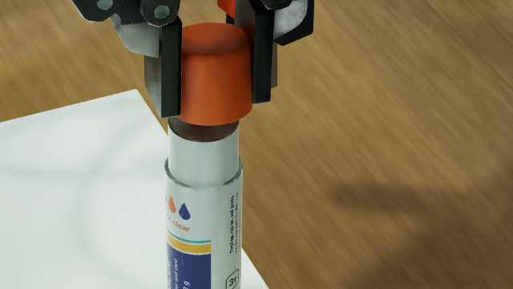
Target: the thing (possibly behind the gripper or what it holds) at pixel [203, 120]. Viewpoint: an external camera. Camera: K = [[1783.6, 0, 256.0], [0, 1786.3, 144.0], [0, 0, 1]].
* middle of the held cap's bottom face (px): [211, 106]
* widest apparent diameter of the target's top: 71 px
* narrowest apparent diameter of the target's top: 42 px
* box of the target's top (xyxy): [168, 99, 238, 142]
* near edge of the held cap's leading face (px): [211, 125]
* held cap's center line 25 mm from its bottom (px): [208, 38]
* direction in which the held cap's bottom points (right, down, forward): [0.02, 0.88, 0.48]
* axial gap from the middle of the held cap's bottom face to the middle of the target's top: 7 mm
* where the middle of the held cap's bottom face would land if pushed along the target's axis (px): [211, 122]

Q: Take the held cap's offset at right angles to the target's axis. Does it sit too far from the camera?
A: No.

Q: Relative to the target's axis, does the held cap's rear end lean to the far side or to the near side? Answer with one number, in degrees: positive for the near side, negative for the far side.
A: -9

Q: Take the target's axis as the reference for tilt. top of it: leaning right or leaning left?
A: left
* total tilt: 10°
